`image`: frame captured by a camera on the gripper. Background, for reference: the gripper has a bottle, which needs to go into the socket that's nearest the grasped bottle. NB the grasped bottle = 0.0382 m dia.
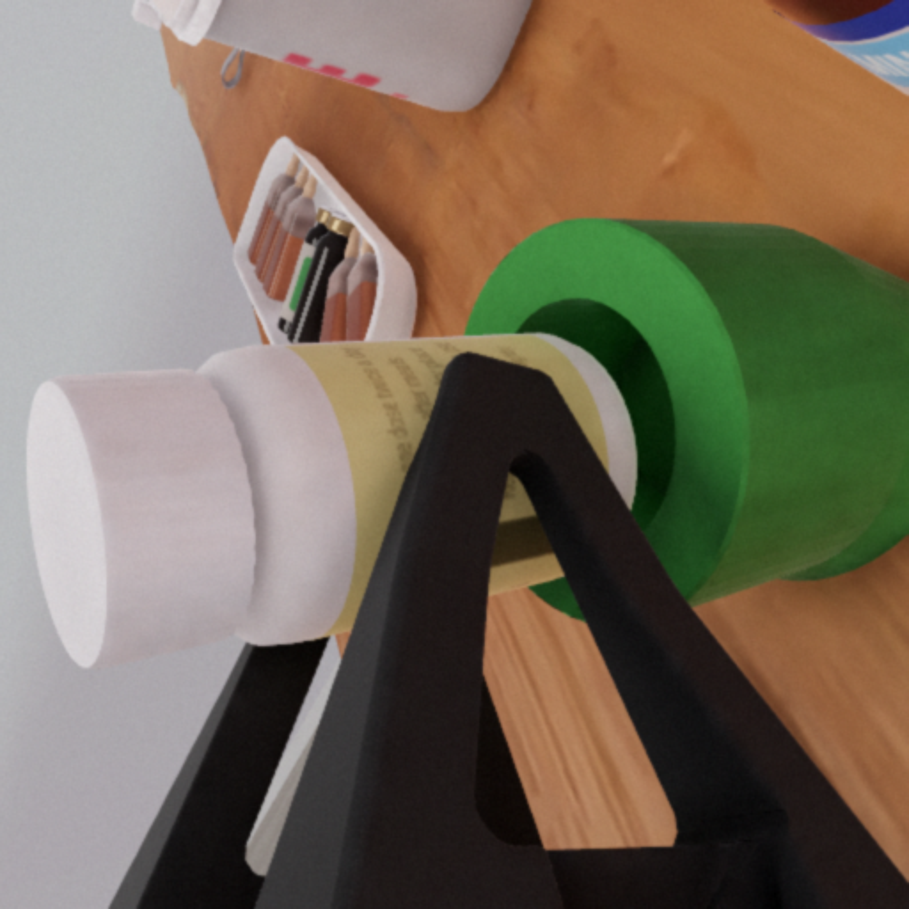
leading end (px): (557,452)
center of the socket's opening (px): (574,427)
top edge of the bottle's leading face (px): (541,339)
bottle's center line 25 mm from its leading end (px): (427,471)
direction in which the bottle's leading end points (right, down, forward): [0.81, -0.11, 0.58]
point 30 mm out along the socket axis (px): (417,450)
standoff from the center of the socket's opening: 1.5 mm
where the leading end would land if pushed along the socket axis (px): (564,451)
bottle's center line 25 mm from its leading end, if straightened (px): (429,474)
